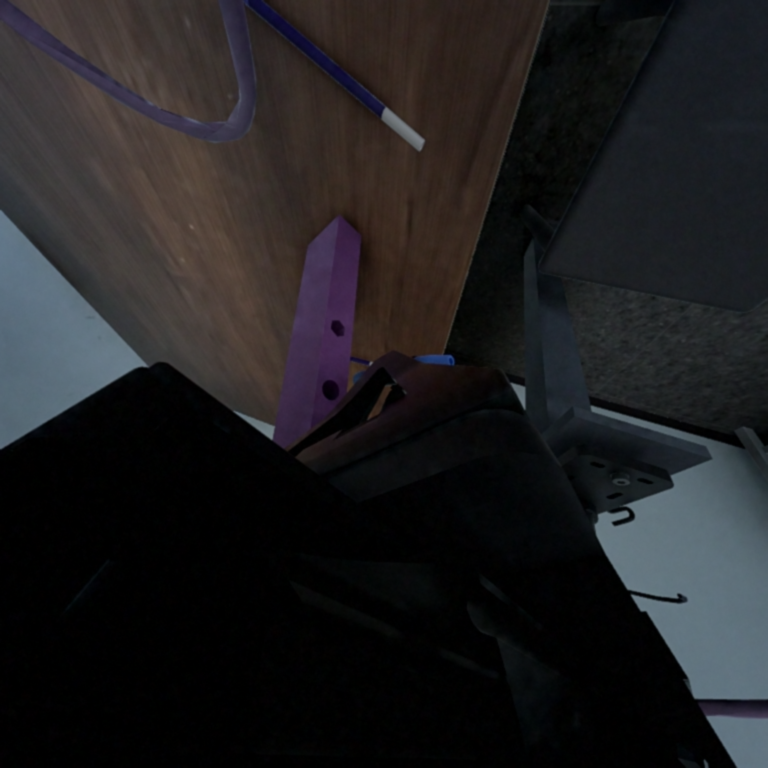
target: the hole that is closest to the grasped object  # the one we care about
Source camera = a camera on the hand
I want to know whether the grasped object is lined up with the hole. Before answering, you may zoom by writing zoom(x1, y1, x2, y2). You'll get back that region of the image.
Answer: zoom(300, 330, 400, 430)
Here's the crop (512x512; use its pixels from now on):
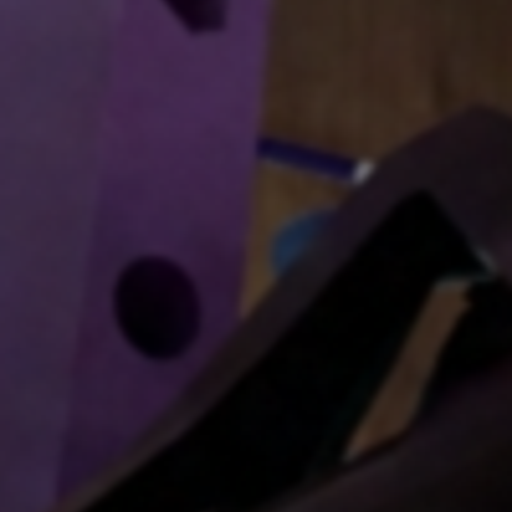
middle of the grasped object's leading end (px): (303, 259)
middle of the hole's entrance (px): (159, 307)
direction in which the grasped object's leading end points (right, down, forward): [-0.69, 0.12, 0.71]
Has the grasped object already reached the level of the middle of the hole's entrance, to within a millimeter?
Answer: no
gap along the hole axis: 20 mm
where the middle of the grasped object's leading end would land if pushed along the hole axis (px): (180, 296)
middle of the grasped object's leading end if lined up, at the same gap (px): (282, 270)
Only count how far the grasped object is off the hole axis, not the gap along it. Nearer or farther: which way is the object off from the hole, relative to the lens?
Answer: Farther
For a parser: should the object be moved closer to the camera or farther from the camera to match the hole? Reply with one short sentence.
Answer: It should be moved closer to the camera.
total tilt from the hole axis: 7°
